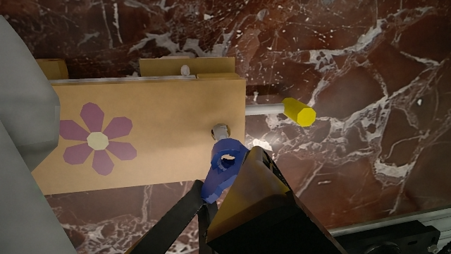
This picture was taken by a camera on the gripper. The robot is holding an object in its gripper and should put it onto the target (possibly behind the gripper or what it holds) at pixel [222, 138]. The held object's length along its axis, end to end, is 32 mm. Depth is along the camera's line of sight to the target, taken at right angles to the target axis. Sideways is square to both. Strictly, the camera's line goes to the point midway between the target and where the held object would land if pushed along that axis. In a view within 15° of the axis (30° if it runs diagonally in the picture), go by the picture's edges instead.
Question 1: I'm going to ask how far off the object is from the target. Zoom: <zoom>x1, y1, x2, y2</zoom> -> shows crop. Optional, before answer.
<zoom>180, 100, 280, 200</zoom>
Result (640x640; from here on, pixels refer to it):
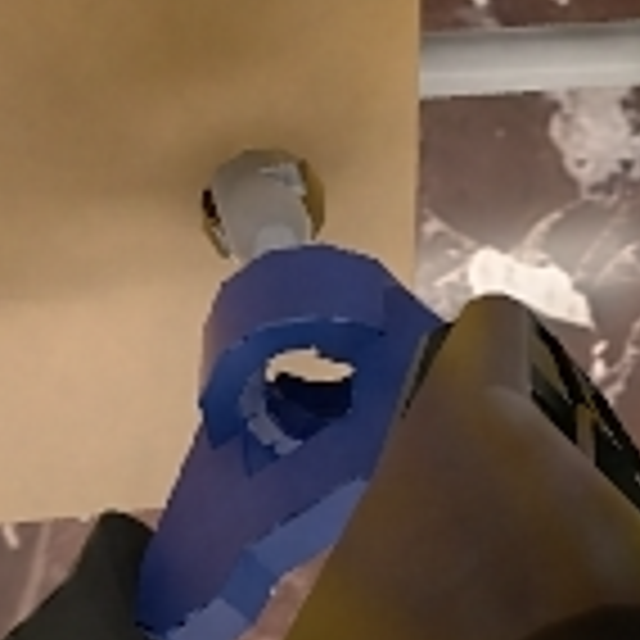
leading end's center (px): [312, 331]
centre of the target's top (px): [274, 246]
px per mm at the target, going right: 9.4
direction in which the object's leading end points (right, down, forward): [-0.01, -0.51, 0.86]
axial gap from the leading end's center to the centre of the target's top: 12 mm
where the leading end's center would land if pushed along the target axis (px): [292, 282]
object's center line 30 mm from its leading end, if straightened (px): [377, 492]

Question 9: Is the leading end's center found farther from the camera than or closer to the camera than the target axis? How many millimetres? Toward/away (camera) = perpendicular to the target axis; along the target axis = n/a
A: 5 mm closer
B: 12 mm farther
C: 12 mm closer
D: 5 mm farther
D

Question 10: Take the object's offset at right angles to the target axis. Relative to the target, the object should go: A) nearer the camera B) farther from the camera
A

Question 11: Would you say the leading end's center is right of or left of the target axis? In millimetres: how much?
0 mm

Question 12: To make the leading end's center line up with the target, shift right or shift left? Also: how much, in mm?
0 mm

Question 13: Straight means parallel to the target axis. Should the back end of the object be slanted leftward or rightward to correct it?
It should be slanted rightward.

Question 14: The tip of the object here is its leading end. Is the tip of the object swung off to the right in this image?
Yes.

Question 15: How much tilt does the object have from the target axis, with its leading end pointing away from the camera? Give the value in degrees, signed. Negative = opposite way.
-7

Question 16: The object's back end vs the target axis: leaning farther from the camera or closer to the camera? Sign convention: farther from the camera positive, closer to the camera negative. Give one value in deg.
7
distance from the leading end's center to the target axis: 5 mm
